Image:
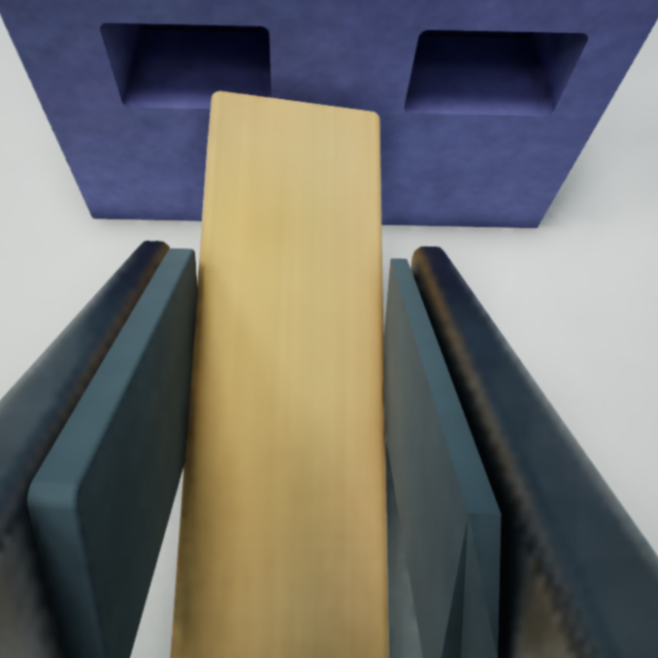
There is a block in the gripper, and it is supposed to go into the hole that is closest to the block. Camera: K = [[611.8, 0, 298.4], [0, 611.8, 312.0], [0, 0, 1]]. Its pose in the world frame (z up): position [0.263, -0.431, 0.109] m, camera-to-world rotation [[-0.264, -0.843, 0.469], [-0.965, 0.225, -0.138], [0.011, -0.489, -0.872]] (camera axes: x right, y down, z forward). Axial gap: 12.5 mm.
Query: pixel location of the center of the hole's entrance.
[191, 69]
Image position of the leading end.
[290, 127]
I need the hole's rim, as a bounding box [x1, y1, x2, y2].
[97, 22, 271, 110]
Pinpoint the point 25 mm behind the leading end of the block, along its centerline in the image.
[285, 280]
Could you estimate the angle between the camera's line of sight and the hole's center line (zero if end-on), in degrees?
40°
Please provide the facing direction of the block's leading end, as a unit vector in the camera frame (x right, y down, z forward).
[0.02, -0.96, 0.28]
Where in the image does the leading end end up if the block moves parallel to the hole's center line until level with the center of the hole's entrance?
[292, 72]
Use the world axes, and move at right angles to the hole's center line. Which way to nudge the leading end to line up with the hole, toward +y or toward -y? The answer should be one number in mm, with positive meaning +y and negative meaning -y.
+15.9
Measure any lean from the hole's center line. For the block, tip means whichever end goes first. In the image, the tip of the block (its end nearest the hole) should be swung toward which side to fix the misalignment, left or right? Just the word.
right
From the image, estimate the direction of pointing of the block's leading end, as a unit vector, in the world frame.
[0.93, -0.28, 0.22]
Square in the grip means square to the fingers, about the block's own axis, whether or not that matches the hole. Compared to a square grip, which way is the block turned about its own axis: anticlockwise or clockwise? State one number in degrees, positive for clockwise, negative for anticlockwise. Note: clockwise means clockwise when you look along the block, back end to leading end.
+11
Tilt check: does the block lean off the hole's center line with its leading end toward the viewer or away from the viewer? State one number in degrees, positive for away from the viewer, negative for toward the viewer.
-13
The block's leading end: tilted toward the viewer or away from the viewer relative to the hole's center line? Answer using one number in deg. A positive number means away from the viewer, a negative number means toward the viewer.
-13
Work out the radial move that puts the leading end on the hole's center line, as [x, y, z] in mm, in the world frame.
[4.7, 15.9, 0.1]
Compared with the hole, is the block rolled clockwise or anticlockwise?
clockwise
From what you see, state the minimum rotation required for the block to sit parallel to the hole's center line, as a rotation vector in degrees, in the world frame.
[4, 12, 0]
